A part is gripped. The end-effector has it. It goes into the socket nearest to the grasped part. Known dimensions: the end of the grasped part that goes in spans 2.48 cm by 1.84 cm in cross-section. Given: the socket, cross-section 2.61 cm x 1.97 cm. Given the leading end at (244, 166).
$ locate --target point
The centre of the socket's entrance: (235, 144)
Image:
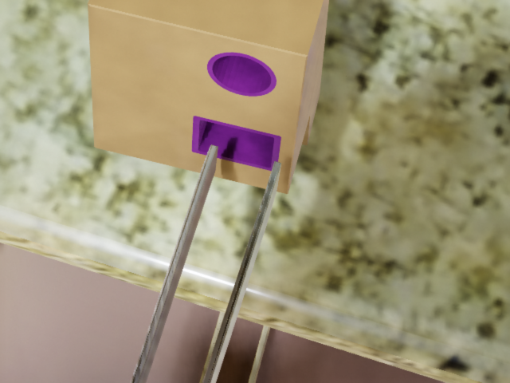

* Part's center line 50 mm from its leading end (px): (205, 286)
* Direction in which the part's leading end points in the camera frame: [0.25, -0.78, 0.58]
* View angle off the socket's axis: 58°
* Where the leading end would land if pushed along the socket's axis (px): (251, 141)
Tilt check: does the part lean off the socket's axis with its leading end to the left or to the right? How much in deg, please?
Right, 1°
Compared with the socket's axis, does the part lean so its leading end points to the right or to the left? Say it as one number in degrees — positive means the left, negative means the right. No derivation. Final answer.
-1
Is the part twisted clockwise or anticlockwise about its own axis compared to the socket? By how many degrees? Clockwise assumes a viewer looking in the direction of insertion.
Clockwise, 1°
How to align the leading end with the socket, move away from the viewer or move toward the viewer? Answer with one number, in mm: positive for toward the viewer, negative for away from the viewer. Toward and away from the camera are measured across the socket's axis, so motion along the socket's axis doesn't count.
-4
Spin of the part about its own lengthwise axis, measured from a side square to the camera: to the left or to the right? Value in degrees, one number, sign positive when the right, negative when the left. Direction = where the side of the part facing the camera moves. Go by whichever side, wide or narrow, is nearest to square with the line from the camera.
-6
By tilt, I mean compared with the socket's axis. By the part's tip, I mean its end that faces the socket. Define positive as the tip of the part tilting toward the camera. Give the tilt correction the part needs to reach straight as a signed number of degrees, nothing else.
4
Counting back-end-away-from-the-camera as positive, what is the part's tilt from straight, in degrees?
-4 degrees
